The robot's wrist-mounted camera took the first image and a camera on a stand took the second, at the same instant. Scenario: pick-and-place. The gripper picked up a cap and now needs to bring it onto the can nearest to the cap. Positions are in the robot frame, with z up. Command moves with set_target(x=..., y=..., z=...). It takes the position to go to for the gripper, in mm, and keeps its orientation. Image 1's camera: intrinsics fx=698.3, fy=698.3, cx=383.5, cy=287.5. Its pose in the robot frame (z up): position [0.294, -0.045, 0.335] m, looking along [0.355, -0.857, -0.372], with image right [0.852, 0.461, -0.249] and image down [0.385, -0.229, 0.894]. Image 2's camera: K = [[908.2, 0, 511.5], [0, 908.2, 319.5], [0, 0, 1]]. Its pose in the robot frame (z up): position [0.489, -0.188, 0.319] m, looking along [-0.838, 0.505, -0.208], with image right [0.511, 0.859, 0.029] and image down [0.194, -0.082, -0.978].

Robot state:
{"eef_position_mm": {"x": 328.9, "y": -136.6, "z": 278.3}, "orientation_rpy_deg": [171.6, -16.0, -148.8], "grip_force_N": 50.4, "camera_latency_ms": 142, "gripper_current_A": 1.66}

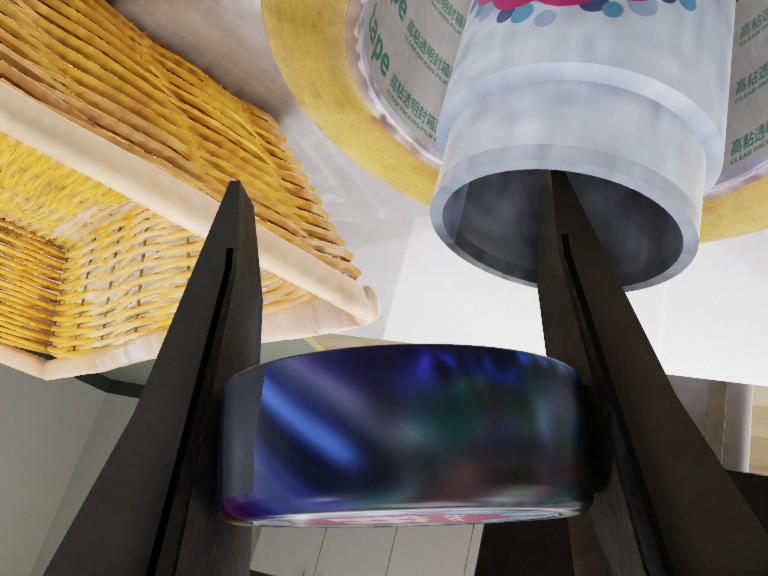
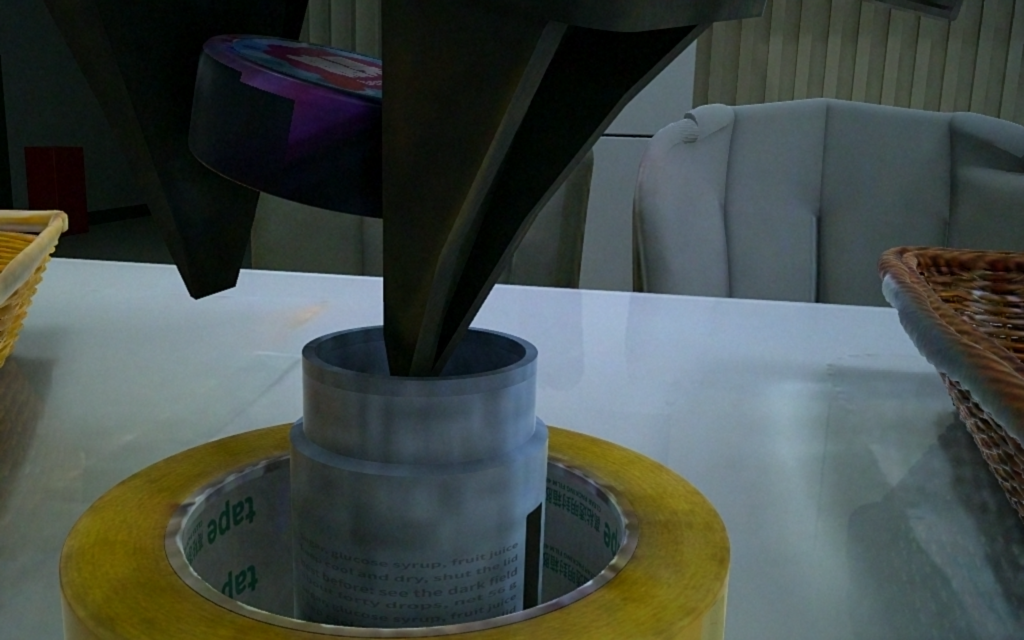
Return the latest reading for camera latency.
142 ms
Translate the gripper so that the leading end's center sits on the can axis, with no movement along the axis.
set_target(x=343.8, y=-127.5, z=278.3)
